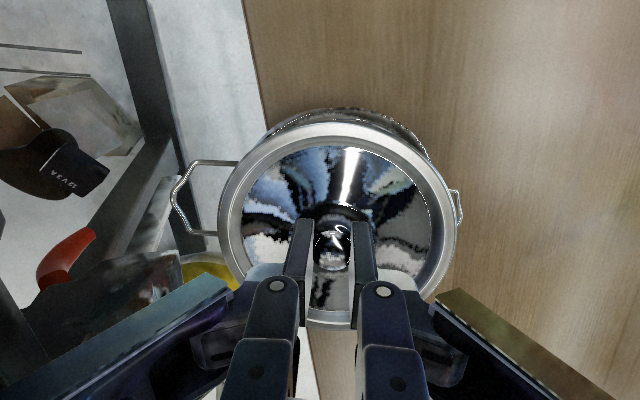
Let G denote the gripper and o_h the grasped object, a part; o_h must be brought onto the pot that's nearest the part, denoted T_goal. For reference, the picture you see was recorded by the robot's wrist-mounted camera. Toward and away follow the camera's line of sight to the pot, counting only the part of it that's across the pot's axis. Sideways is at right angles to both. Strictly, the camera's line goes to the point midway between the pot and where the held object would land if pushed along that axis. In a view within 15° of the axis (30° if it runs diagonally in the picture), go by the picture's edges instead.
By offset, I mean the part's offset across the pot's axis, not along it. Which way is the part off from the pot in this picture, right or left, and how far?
Left, 6.0 mm
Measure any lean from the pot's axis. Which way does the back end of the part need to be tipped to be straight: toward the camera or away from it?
The back end needs to be tipped away from the camera.
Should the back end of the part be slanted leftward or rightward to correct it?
It should be slanted rightward.
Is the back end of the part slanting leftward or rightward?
It slants leftward.
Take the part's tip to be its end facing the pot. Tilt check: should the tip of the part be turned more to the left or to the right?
left
